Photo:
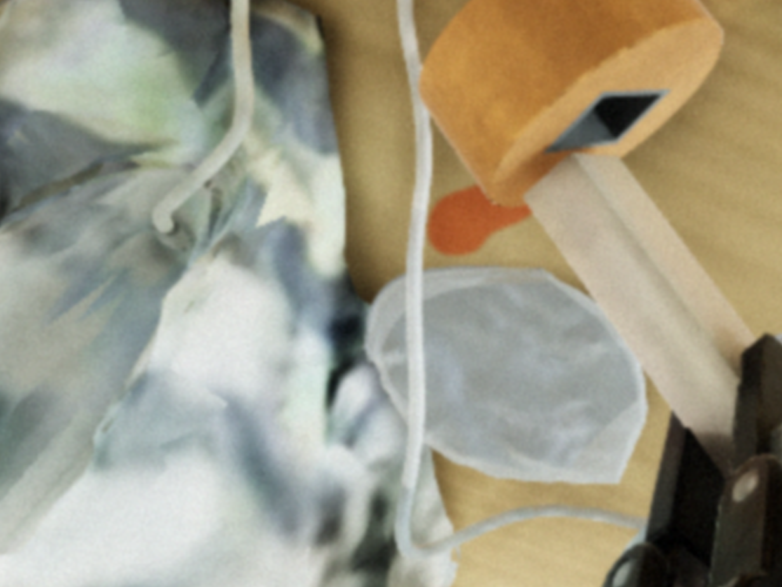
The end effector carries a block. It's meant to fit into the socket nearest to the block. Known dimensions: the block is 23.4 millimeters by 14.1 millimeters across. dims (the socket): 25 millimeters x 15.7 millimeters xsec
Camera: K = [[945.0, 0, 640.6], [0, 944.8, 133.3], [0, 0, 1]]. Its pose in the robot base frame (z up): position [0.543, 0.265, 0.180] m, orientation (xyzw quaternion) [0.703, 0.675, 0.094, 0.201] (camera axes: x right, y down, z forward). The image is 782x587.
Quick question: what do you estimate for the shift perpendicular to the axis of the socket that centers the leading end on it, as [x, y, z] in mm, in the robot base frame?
[-5.7, 10.4, -5.9]
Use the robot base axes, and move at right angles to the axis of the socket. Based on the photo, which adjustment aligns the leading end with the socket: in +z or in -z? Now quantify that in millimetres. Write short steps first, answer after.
Move right ≈ 13.2 mm, along [-0.46, 0.79, -0.40]
Move away from the camera ≈ 0.8 mm, along [0.62, -0.03, -0.78]
z: 13.2 × -0.4 + 0.8 × -0.78 = -5.9 mm
=> -z, 5.9 mm
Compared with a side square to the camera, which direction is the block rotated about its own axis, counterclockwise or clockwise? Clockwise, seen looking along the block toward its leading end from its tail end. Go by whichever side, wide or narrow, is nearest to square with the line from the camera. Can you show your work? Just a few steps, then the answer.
Across its leading end, its midline runs from (547, 196) to (595, 152)
Square to the camera, that would run from (543, 194) to (599, 154)
So it's rolled about 20° counterclockwise
=> Counterclockwise
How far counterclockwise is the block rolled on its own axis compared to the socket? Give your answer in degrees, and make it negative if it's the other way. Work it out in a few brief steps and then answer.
Across its leading end, its midline runs from (547, 196) to (595, 152)
Matched to the socket, that would run from (550, 195) to (593, 152)
So it's rolled about 9° clockwise
=> -9
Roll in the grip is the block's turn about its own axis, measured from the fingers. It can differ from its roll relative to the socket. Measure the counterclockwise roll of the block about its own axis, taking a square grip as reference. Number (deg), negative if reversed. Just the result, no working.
-8
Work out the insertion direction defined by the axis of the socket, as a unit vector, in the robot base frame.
[-0.63, -0.61, -0.47]
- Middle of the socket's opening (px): (610, 120)
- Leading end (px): (571, 174)
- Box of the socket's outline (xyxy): [553, 94, 662, 148]
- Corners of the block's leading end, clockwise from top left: (520, 196), (571, 150), (617, 154), (571, 195)
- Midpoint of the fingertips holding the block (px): (758, 402)
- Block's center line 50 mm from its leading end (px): (718, 376)
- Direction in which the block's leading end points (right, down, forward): [-0.59, -0.76, 0.27]
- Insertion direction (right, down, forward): [-0.58, -0.77, 0.27]
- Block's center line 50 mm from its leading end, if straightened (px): (718, 376)
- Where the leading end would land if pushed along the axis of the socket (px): (558, 156)
